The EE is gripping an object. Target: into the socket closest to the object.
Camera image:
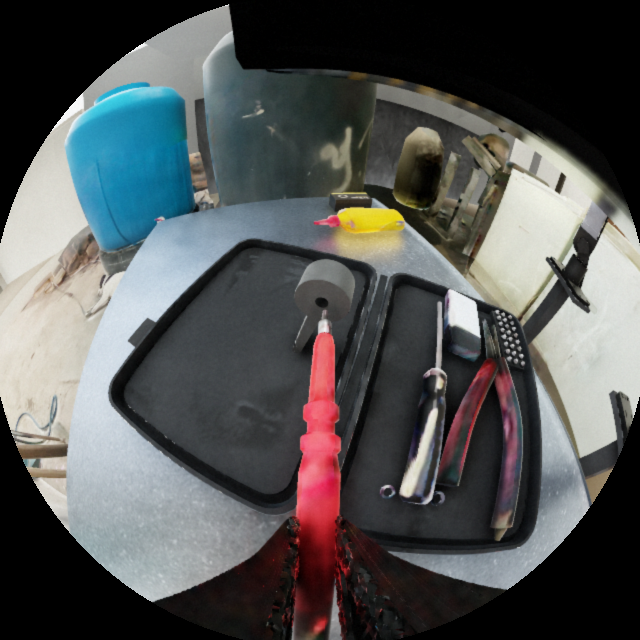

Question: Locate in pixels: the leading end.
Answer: (325, 311)
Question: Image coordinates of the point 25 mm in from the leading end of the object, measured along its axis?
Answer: (324, 349)
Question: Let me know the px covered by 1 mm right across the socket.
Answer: 1.8
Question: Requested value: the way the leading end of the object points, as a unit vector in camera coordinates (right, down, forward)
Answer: [0.04, -0.75, 0.66]
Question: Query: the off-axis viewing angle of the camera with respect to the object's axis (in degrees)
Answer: 46
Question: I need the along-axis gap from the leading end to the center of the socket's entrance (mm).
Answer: 4
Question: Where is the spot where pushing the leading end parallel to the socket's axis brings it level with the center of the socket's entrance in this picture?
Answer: (326, 307)
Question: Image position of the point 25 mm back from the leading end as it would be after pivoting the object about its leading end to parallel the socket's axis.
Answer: (314, 348)
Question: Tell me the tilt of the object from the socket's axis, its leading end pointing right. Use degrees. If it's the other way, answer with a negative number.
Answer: -11
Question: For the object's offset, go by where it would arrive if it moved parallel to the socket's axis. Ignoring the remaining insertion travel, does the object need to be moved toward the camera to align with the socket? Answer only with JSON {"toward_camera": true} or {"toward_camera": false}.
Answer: {"toward_camera": true}
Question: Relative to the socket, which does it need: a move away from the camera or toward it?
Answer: toward
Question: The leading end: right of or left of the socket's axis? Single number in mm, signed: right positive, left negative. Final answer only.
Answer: 3
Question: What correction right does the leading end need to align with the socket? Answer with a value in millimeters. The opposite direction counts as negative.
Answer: -3
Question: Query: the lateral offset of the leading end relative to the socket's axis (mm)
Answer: 4
